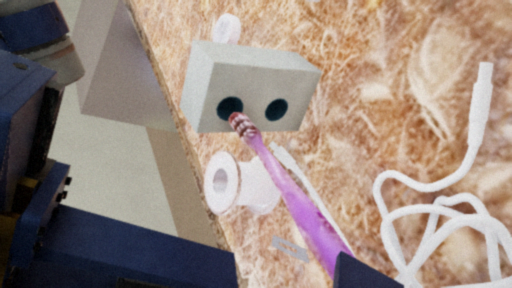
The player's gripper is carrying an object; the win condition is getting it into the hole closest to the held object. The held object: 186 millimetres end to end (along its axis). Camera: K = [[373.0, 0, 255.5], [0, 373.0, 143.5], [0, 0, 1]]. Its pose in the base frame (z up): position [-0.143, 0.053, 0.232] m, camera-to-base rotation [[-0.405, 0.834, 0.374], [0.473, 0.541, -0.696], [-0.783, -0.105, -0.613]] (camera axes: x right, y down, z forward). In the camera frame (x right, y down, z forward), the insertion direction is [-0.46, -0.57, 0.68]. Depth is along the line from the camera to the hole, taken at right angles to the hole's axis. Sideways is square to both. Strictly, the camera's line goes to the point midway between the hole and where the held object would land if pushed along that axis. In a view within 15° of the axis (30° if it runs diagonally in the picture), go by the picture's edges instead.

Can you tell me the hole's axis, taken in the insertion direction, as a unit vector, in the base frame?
[-0.04, -1.00, 0.00]

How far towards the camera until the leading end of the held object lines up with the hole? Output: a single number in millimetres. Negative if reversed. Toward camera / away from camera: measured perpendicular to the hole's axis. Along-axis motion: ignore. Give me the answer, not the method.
4.8

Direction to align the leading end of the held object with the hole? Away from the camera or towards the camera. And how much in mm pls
4.8 mm towards

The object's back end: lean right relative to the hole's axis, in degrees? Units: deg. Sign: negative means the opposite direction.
-2

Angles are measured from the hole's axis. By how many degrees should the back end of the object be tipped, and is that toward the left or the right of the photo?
2°, toward the right.

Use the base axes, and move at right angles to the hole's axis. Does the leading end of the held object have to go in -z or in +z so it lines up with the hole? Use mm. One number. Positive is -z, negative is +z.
-4.1

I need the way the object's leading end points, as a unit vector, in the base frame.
[-0.03, -1.00, -0.07]

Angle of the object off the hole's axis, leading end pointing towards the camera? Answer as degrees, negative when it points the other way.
-3

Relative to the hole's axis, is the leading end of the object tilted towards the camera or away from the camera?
away

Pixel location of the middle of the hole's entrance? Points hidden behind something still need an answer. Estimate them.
(230, 109)

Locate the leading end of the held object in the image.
(235, 116)

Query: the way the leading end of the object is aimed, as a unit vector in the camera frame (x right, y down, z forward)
[-0.40, -0.56, 0.72]

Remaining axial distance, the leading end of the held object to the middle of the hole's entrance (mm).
3.5 mm

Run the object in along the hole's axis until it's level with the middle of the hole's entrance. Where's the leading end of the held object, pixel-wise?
(233, 113)
